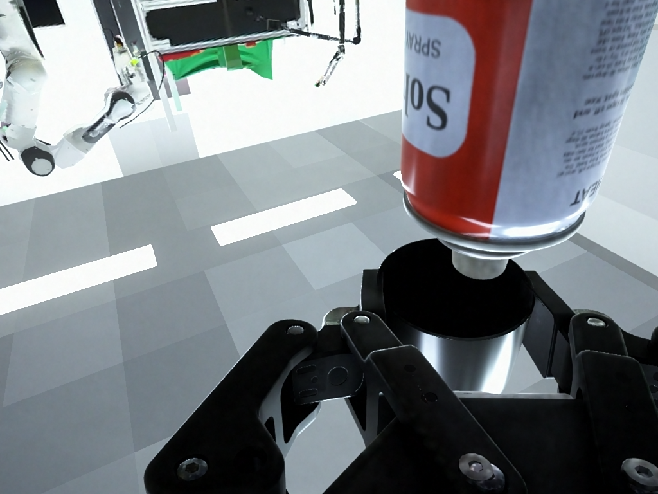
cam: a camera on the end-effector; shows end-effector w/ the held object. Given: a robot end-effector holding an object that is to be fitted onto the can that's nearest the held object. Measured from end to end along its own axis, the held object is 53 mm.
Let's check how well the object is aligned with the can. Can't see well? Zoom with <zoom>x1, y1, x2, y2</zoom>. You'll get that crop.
<zoom>350, 180, 590, 420</zoom>
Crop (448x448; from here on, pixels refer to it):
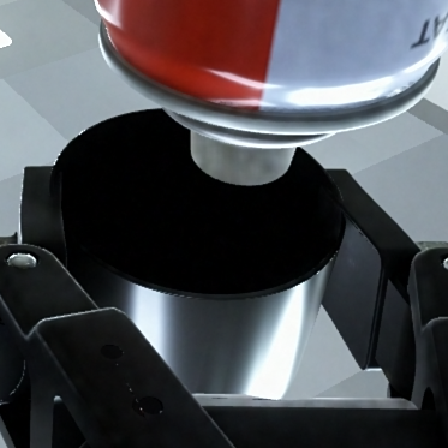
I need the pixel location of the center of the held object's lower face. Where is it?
[192, 189]
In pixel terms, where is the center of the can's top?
[239, 157]
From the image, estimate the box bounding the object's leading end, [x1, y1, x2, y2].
[49, 107, 346, 298]
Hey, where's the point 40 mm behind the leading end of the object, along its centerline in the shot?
[170, 330]
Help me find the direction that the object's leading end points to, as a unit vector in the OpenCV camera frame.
[-0.05, -0.80, -0.59]
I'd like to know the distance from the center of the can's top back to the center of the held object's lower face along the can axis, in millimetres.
8.8 mm
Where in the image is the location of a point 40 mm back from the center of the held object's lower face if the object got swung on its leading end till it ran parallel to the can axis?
[173, 332]
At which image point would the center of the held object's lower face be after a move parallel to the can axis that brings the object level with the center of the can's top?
[197, 151]
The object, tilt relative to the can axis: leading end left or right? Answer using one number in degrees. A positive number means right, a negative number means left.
1
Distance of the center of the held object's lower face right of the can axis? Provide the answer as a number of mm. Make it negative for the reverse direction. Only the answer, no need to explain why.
-7.2
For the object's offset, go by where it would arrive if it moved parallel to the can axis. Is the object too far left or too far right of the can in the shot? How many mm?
Left, 7.2 mm
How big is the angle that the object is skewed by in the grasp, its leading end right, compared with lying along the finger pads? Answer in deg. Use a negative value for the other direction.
0
